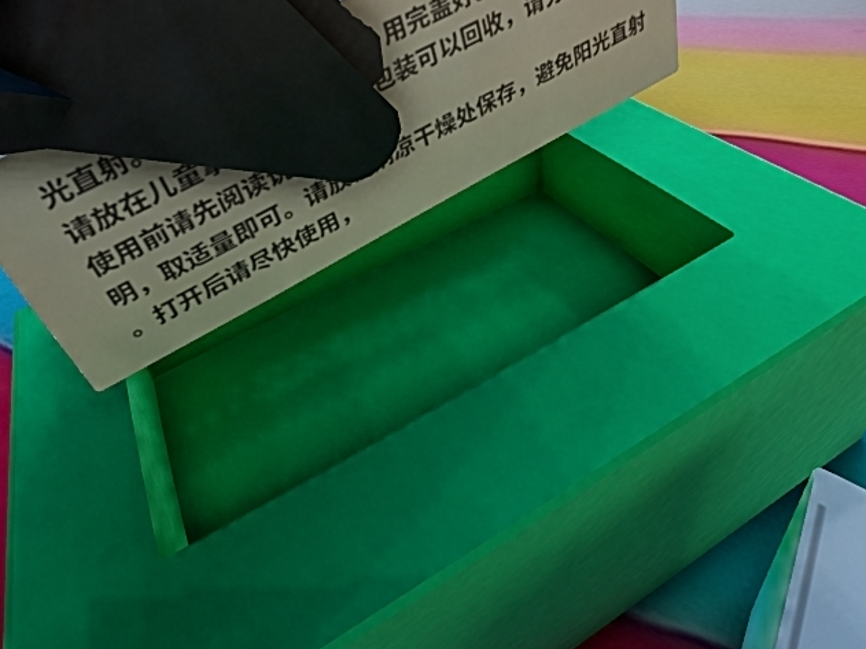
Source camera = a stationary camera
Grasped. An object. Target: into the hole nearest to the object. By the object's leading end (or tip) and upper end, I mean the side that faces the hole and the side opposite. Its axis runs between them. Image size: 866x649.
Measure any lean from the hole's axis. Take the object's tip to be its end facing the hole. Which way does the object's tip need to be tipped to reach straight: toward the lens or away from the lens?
Away from the lens, by 3°.

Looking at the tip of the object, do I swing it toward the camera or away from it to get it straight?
Away

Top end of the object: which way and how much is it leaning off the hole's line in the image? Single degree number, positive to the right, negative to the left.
-7°

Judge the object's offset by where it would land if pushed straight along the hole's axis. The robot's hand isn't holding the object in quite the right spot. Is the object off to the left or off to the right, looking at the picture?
It's off to the left.

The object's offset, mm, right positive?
-4 mm

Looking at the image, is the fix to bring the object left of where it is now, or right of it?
The fix is to bring it right.

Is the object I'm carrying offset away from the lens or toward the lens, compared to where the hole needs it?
It's offset away from the lens.

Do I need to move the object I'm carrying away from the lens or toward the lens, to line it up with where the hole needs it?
I need to move it toward the lens.

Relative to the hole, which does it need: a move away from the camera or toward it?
toward
